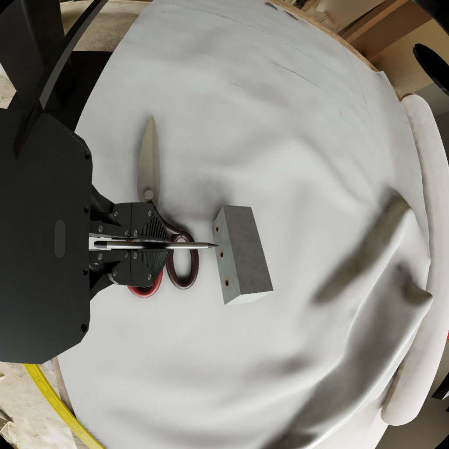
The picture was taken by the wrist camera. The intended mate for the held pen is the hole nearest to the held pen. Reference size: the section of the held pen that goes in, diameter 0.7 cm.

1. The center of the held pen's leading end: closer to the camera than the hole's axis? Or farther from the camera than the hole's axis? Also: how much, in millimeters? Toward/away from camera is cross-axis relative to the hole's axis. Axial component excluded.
Can't tell exactly from this view: somewhere between 6.0 mm closer and 7.0 mm farther. A closer look or another angle would help.

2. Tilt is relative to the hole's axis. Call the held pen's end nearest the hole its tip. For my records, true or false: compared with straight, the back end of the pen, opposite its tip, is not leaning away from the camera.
True
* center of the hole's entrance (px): [221, 253]
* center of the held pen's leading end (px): [218, 245]
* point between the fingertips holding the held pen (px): [158, 245]
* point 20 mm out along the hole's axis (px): [204, 253]
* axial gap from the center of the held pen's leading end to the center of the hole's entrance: 1.8 mm
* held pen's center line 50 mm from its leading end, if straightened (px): [173, 245]
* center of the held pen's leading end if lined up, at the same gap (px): [220, 253]
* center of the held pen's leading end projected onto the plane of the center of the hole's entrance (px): [220, 245]
